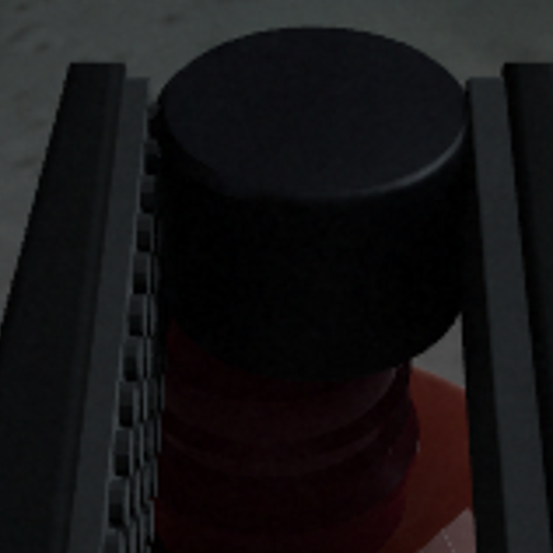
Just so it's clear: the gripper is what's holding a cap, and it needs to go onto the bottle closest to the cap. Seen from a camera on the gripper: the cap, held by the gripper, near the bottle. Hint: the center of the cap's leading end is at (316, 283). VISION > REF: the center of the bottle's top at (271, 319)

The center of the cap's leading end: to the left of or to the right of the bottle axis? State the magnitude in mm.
4 mm right

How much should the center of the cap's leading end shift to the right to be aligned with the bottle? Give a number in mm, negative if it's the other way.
-4

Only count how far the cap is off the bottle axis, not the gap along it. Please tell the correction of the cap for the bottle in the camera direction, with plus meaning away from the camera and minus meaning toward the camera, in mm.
-2 mm

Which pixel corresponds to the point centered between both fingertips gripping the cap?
(316, 173)

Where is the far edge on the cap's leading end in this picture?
(312, 194)

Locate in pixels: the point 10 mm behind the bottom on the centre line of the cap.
(316, 189)

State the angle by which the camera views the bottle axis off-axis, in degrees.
49

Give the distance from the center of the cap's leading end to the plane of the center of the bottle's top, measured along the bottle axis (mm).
2

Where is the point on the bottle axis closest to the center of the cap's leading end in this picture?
(270, 298)
